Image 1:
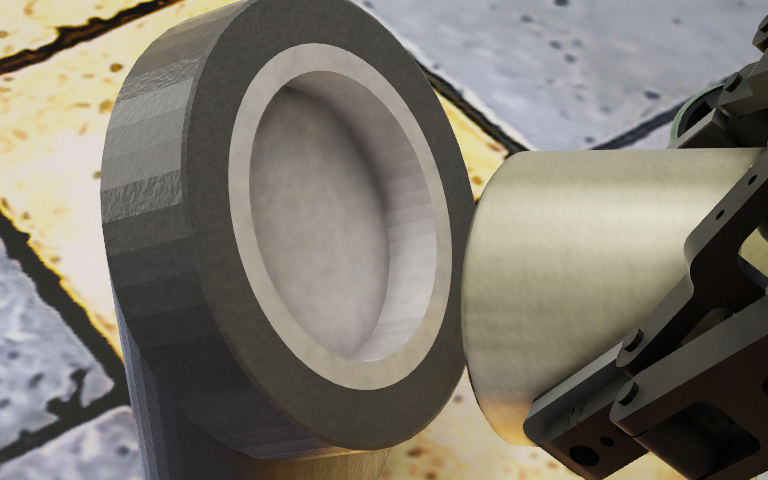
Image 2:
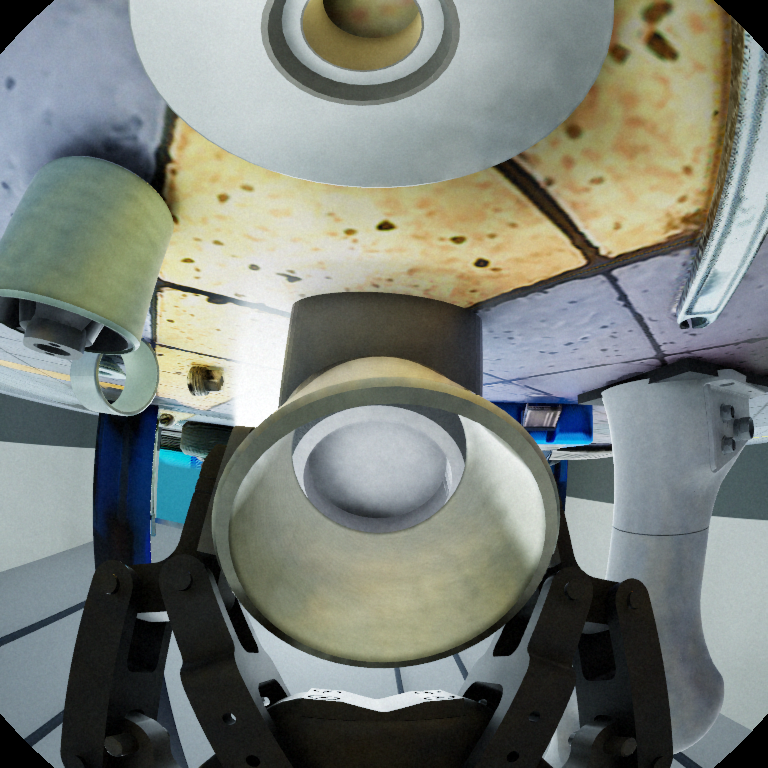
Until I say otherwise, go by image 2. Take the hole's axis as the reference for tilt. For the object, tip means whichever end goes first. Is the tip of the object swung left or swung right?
It's swung left.

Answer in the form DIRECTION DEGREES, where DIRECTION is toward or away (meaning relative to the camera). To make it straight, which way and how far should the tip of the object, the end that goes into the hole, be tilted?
toward 13.6

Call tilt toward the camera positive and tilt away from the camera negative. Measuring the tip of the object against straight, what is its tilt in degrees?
-13.6°

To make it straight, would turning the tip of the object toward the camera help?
Yes

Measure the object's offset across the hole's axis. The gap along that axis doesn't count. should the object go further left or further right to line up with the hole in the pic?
further left

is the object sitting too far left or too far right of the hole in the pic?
too far right

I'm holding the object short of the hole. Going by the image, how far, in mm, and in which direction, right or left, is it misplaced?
0.9 mm, right

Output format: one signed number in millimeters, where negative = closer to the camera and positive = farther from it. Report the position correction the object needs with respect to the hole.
35.0
